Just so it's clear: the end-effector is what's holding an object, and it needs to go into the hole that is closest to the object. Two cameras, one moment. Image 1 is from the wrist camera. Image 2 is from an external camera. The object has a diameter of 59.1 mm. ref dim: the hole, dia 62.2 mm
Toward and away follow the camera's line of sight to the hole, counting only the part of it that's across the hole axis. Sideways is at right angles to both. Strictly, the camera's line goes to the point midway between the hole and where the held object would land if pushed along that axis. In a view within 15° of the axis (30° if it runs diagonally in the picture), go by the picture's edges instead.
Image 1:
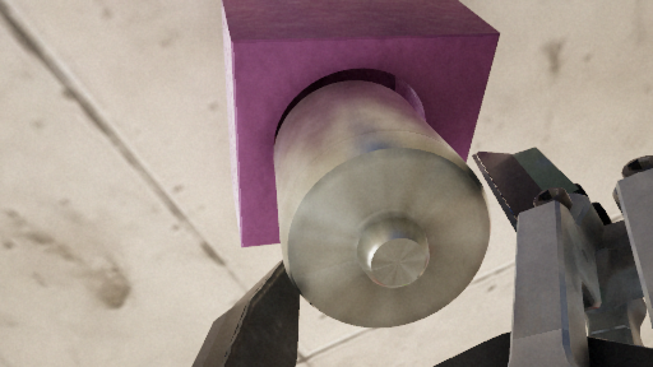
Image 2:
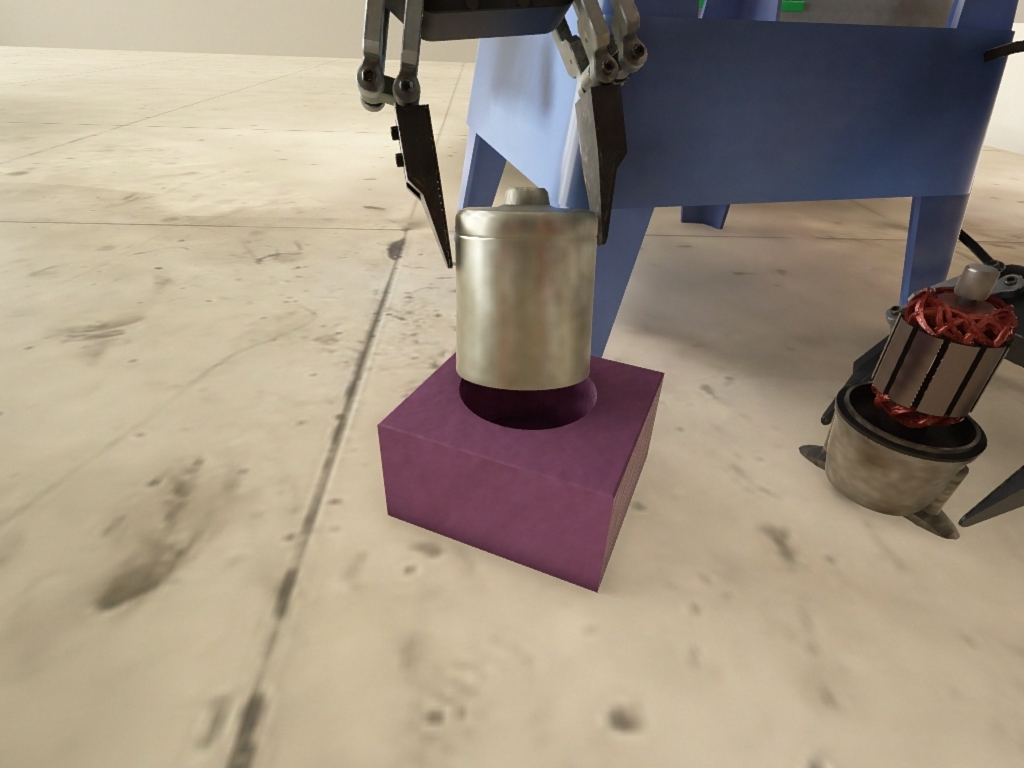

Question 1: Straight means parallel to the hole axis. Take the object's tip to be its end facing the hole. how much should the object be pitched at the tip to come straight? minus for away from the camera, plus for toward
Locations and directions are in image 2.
-15°

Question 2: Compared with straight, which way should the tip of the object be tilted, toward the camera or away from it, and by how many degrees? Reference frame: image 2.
Away from the camera, 15°

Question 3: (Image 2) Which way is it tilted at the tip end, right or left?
right

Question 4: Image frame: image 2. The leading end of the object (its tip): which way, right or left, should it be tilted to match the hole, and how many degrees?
Left, 2°

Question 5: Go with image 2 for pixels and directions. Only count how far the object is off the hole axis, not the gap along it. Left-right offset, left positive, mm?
2.8 mm

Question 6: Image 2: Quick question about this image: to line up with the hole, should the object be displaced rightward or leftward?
It should be displaced rightward.
